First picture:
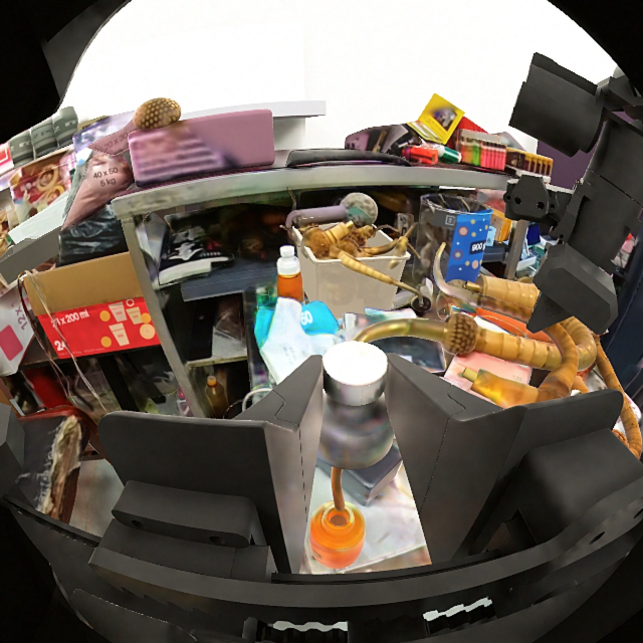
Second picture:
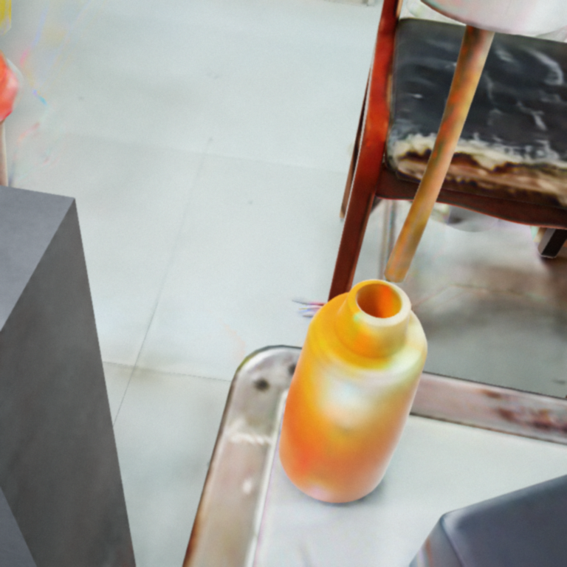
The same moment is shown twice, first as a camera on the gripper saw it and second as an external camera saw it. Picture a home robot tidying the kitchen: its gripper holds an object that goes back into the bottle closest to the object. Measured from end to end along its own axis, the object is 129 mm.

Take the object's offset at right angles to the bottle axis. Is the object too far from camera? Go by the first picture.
Yes

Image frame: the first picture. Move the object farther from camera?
No

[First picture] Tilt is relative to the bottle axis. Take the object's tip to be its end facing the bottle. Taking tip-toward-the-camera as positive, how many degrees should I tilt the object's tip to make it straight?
-2 degrees
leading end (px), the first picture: (339, 507)
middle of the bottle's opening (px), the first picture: (338, 516)
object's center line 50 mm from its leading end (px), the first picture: (342, 472)
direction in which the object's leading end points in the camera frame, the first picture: [0.01, 0.83, 0.56]
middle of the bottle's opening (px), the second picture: (379, 300)
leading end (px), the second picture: (394, 277)
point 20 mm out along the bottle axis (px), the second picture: (392, 256)
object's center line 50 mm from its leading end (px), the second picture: (442, 142)
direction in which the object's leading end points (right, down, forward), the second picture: [-0.12, 0.67, 0.74]
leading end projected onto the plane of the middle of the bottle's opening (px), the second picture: (385, 304)
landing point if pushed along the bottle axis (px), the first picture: (339, 513)

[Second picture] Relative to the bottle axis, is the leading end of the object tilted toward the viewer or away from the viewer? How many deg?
0°

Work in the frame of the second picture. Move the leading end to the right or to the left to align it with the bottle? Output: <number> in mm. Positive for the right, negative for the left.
-2.1

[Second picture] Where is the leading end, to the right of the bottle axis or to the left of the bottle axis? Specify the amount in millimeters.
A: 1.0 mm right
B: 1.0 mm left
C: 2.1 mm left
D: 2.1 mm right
D
